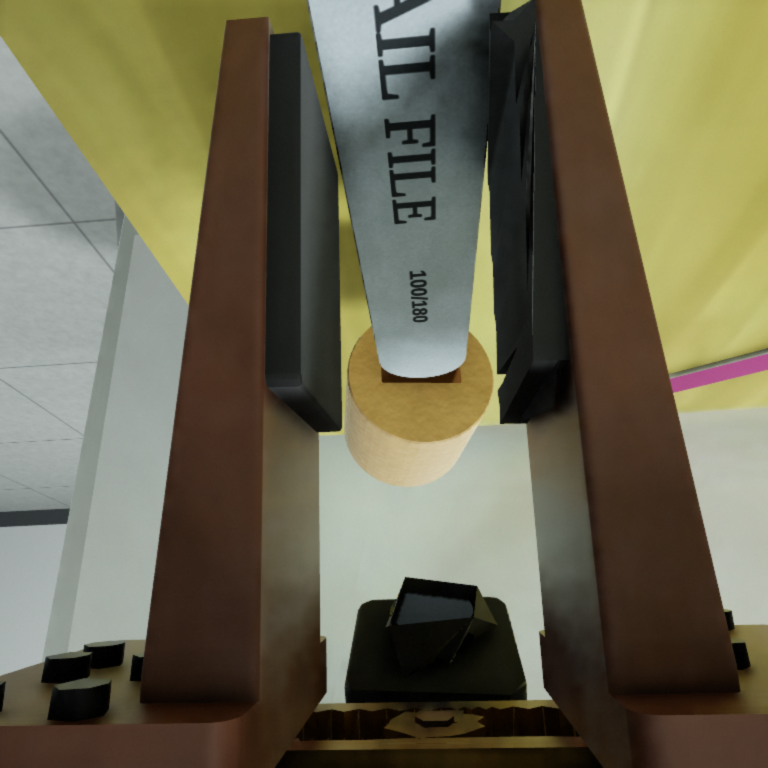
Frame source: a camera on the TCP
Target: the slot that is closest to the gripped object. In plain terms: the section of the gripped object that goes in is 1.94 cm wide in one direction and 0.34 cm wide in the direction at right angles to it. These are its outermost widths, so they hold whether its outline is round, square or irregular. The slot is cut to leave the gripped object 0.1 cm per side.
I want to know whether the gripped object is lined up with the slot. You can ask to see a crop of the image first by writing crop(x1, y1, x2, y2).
crop(270, 170, 600, 500)
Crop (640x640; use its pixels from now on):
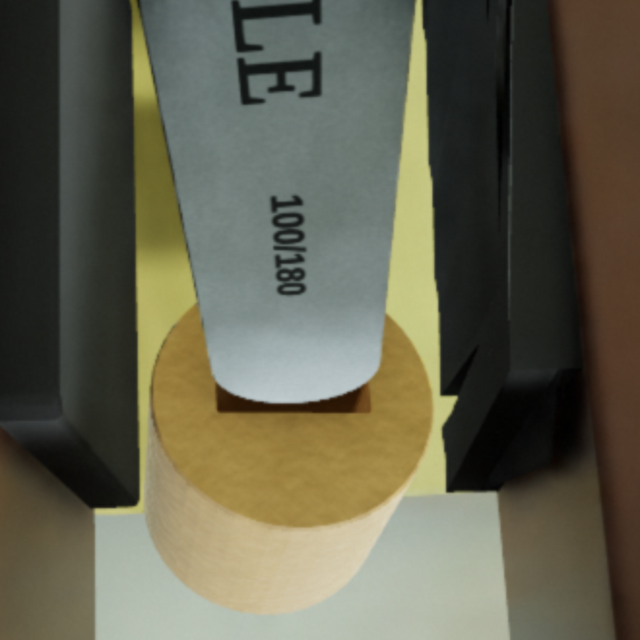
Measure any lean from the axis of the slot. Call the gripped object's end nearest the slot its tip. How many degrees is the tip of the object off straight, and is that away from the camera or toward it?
5°, away from the camera
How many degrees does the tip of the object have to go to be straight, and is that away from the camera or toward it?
5°, toward the camera
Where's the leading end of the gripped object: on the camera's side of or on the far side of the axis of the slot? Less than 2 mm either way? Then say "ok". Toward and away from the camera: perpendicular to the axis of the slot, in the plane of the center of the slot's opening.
Camera's side
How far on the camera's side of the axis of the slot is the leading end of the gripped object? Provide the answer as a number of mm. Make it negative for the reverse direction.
8
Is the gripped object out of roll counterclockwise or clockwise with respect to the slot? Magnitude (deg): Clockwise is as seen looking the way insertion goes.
0°
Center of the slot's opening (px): (293, 394)
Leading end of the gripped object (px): (296, 390)
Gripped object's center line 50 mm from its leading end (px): (283, 148)
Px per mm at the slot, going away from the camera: 6.5
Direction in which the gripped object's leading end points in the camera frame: [0.08, 0.39, 0.92]
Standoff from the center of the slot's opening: 17 mm
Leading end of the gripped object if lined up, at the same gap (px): (311, 335)
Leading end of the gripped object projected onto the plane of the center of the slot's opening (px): (280, 446)
